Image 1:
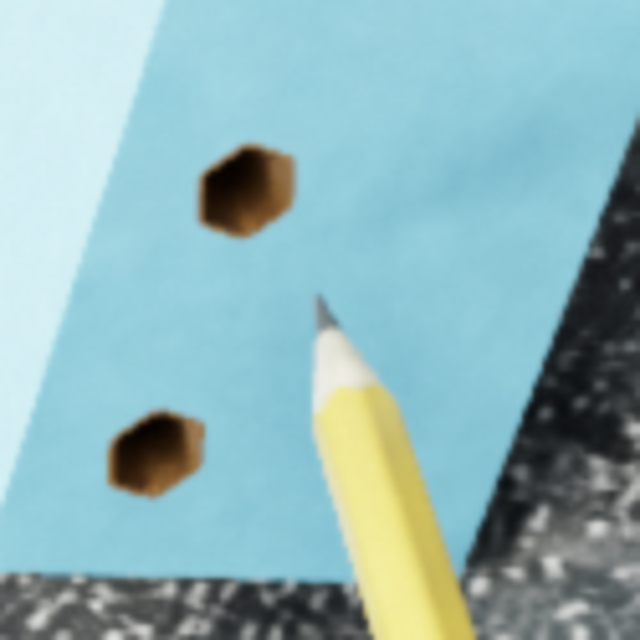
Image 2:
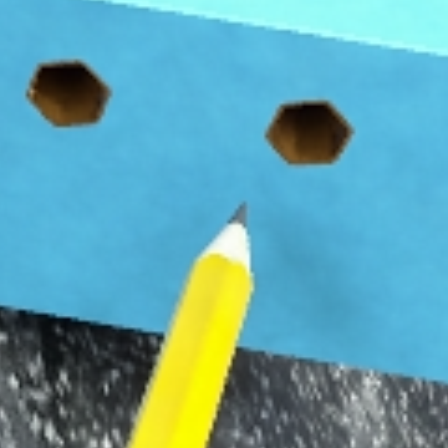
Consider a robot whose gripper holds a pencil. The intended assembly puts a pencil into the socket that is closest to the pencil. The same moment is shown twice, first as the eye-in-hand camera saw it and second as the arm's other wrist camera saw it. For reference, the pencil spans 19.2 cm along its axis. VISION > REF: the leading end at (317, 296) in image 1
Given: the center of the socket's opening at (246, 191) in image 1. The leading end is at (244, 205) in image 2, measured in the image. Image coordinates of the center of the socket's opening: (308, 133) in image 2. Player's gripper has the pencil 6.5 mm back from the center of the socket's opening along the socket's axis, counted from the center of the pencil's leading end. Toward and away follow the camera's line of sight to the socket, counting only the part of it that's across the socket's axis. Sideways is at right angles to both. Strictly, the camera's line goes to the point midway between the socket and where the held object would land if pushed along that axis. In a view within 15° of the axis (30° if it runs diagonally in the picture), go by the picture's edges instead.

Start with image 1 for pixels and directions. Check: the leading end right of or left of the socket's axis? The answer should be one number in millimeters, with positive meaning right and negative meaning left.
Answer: 0.6

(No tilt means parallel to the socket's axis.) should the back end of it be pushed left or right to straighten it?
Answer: right

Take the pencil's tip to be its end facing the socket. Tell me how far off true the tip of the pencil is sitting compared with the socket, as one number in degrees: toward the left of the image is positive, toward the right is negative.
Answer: -9°

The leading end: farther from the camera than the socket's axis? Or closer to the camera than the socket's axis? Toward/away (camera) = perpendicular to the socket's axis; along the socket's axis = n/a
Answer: Farther

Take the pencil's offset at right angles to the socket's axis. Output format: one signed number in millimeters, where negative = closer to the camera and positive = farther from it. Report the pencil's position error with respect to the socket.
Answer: 8.3

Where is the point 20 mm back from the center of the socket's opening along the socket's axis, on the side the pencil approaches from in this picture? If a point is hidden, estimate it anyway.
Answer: (329, 330)

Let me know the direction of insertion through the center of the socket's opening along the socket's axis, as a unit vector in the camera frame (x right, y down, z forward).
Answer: [-0.33, -0.43, 0.84]

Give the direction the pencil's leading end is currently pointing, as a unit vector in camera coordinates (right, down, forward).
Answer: [-0.18, -0.50, 0.85]

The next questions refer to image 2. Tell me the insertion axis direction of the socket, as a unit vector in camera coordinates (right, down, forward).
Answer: [0.17, -0.73, 0.66]

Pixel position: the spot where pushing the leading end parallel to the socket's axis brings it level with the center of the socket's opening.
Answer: (249, 167)

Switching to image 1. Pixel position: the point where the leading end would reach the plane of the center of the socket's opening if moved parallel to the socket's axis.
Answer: (291, 252)
